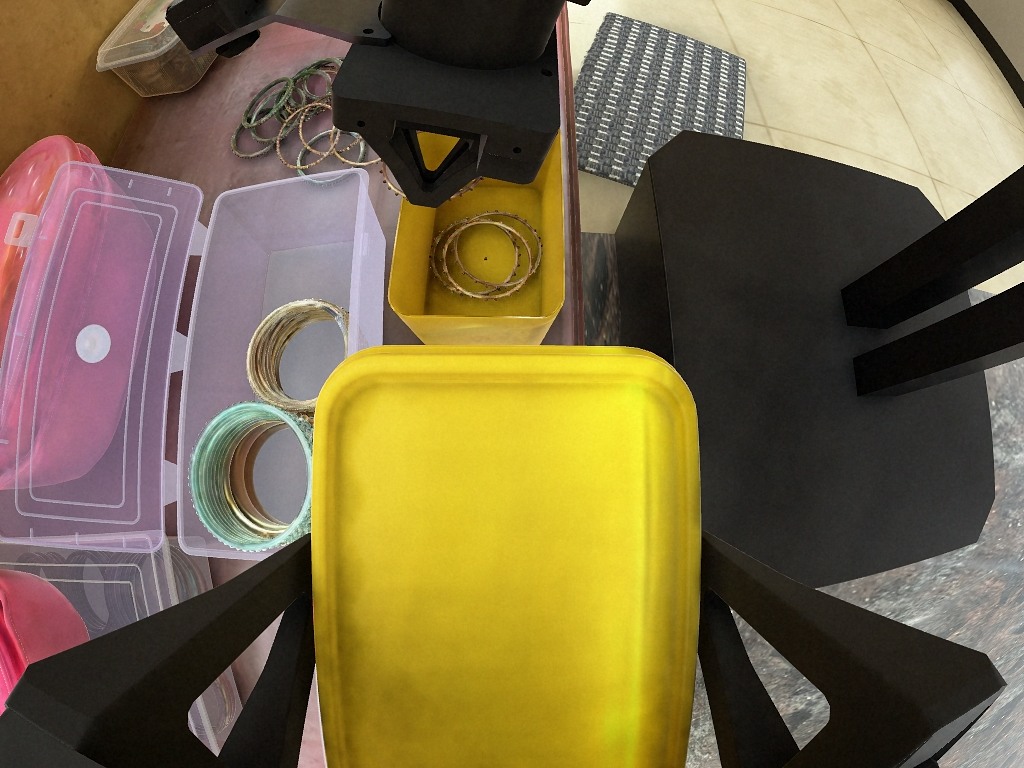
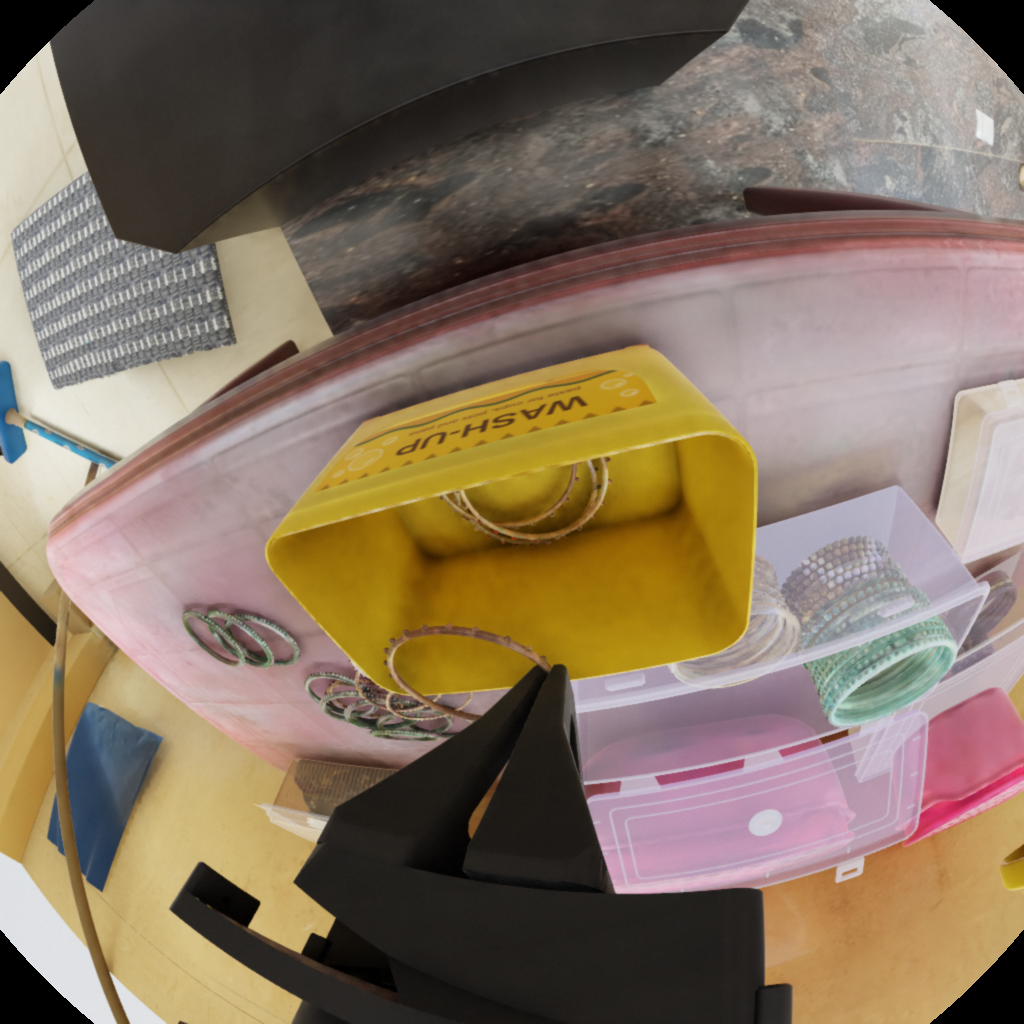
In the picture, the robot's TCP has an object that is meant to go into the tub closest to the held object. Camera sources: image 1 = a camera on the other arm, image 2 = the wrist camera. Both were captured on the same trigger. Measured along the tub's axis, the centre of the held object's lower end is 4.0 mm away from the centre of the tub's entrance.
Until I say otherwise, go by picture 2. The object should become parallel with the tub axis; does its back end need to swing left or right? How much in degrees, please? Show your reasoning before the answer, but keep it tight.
Leading end at (472, 678)
10 mm back along its center line: (465, 705)
If it were straight, that would be at (469, 706)
The difference has a component of 3.4 px left
At about 3.32 px/mm, that's 3.4 / 3.32 = 1.0 mm
Its back end leans asin(1.0 / 10) = 6° that way, so its leading end points right
Answer: right, 6°
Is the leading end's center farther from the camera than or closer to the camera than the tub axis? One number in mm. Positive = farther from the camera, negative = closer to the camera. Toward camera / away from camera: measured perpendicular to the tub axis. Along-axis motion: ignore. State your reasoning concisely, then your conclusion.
Picture 2: leading end at (472, 678), tub at (518, 607)
Picture 1: leading end at (434, 163), tub at (481, 203)
Let g be the gap along the axis, d the offset away from picture 2's camera, and s the offset to the right in picture 2
s ≈ -11.3 mm
In picture 2 it looks 23.3 mm out along the axis: 0.77 g + 0.63 d + 0.04 s = 23.3
In picture 1 it looks -23.3 mm across the axis (right is positive): -0.88 d - 0.48 s = -23.3
Solving: g = 4.1 mm, d = 32.6 mm
Answer: 32.6
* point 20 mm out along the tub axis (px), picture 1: (479, 180)
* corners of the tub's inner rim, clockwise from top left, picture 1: (418, 116), (558, 119), (562, 320), (388, 315)
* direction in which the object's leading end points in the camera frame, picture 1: [-0.07, 0.29, 0.95]
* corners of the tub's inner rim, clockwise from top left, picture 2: (253, 542), (752, 420), (741, 644), (391, 696)
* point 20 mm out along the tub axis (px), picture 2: (515, 671)
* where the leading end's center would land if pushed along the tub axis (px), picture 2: (473, 667)
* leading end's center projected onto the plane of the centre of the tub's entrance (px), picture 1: (435, 167)
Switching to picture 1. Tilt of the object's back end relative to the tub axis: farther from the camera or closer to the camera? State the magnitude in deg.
farther, 5°
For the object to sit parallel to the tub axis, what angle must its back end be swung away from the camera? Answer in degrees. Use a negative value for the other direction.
-5
